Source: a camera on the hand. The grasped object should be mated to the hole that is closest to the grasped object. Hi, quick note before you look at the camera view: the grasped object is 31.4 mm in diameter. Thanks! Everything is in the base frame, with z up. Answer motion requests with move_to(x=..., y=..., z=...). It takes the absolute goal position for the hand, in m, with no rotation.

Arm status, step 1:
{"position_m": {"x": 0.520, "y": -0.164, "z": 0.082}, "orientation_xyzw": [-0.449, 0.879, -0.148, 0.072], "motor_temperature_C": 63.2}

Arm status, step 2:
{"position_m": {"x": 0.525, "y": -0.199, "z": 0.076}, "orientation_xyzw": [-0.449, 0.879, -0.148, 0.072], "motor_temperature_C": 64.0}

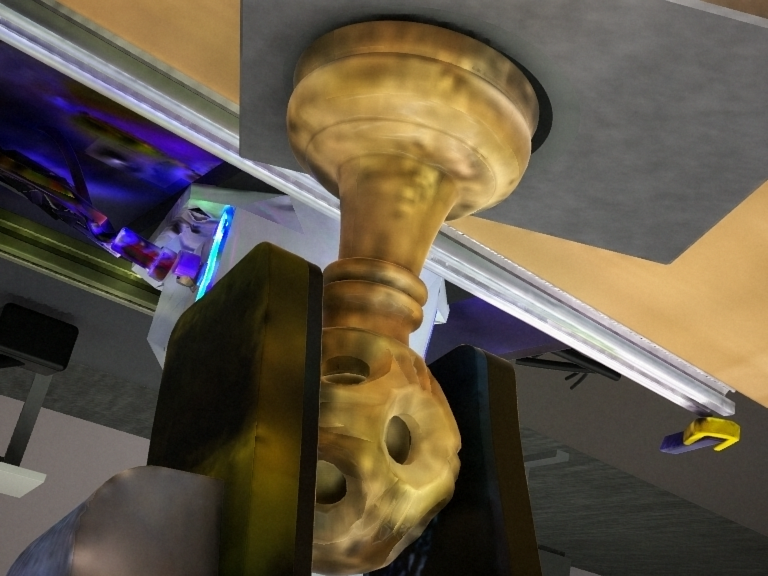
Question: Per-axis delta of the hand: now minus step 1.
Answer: {"x": 0.005, "y": -0.035, "z": -0.006}

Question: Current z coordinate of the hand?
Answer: 0.076 m

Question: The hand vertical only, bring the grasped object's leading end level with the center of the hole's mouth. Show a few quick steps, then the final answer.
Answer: Now at {"x": 0.525, "y": -0.199, "z": 0.076}
Move by {"x": 0.000, "y": 0.000, "z": -0.001}
x: 0.525 + 0.000 = 0.525
y: -0.199 + 0.000 = -0.199
z: 0.076 - 0.001 = 0.075
So: move_to(x=0.525, y=-0.199, z=0.075)

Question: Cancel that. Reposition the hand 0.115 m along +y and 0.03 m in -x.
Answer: move_to(x=0.495, y=-0.084, z=0.076)
